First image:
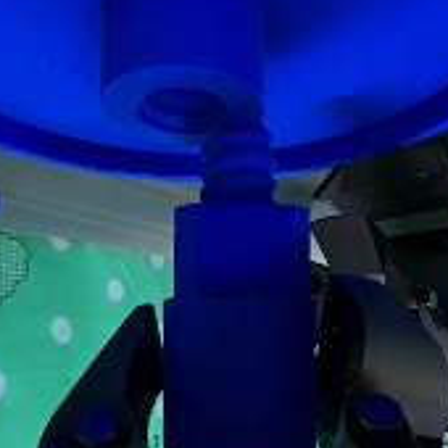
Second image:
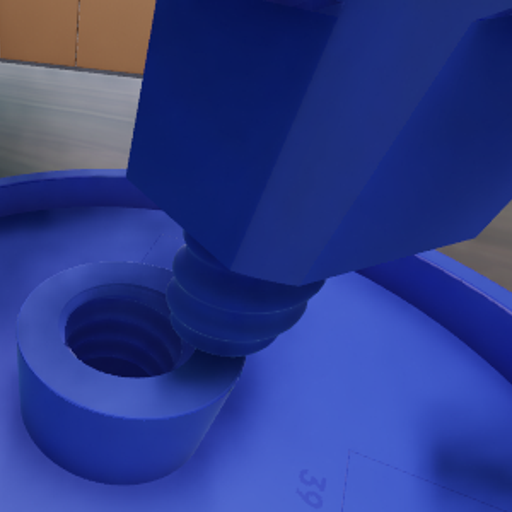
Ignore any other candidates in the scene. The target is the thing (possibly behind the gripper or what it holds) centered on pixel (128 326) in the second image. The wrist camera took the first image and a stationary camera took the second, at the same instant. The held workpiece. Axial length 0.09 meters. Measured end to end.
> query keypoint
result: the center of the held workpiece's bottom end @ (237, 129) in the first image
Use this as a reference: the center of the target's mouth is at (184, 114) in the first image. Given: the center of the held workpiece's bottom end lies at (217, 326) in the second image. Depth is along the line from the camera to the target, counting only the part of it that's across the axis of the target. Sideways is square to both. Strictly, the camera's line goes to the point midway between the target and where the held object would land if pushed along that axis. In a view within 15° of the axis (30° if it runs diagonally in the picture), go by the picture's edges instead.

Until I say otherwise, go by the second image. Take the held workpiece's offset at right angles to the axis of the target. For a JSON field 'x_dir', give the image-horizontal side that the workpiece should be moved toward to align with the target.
left

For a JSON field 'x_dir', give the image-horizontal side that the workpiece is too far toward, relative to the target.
right
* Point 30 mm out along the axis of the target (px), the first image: (184, 224)
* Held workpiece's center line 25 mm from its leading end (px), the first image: (237, 215)
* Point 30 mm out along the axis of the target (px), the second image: (164, 170)
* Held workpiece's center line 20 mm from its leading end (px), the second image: (263, 232)
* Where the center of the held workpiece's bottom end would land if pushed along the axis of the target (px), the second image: (216, 329)
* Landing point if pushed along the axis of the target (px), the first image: (237, 126)

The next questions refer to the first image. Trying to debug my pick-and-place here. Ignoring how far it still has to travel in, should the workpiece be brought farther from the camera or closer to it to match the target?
Closer

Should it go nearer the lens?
Yes
